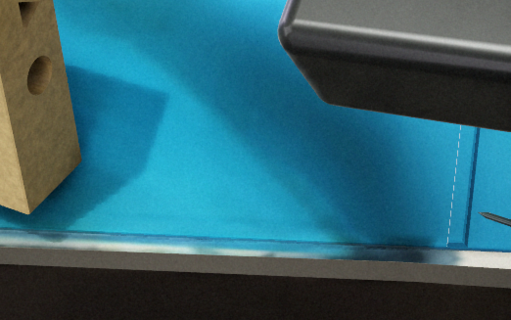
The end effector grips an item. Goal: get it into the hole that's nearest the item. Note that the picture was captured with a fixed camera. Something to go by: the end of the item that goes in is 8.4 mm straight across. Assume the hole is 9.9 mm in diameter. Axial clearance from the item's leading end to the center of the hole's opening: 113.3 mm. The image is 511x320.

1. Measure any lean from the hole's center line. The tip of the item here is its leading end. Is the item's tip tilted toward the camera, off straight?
Yes.
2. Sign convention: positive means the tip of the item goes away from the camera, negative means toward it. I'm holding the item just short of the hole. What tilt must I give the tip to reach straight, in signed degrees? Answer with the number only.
21
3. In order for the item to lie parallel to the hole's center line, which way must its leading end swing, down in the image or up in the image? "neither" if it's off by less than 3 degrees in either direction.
neither
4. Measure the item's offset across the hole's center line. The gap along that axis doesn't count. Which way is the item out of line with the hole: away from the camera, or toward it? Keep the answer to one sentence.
It is out of line toward the camera.
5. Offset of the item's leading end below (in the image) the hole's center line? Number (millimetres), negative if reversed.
+1.0
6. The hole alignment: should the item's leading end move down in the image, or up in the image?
up
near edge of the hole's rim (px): (28, 72)
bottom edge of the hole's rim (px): (33, 95)
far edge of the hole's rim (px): (50, 78)
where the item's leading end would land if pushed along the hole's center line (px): (33, 77)
